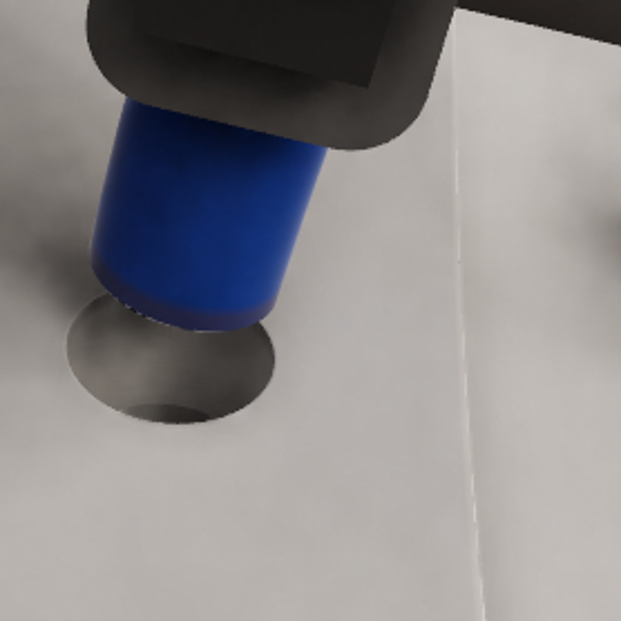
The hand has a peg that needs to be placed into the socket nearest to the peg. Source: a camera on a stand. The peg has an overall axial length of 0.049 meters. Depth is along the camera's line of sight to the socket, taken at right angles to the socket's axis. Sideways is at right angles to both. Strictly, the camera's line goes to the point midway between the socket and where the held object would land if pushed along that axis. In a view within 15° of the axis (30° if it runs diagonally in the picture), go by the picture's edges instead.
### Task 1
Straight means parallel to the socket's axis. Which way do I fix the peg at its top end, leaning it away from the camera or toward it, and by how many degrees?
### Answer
Toward the camera, 3°
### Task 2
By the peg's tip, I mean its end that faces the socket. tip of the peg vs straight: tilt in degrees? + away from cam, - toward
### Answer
-3°
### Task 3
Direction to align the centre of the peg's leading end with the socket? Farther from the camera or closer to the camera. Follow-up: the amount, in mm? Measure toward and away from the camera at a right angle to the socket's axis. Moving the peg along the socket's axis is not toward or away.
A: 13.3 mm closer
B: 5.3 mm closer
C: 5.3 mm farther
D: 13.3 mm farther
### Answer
B
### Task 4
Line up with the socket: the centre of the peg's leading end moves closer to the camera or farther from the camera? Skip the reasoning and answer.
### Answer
closer
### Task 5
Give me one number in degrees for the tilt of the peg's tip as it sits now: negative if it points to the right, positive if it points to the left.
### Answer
+8°
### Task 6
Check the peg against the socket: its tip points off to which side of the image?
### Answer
Left
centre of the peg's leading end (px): (182, 273)
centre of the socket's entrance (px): (170, 347)
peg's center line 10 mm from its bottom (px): (213, 166)
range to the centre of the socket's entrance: 9.1 cm
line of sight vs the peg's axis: 58°
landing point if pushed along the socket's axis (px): (179, 306)
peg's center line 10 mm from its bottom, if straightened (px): (194, 166)
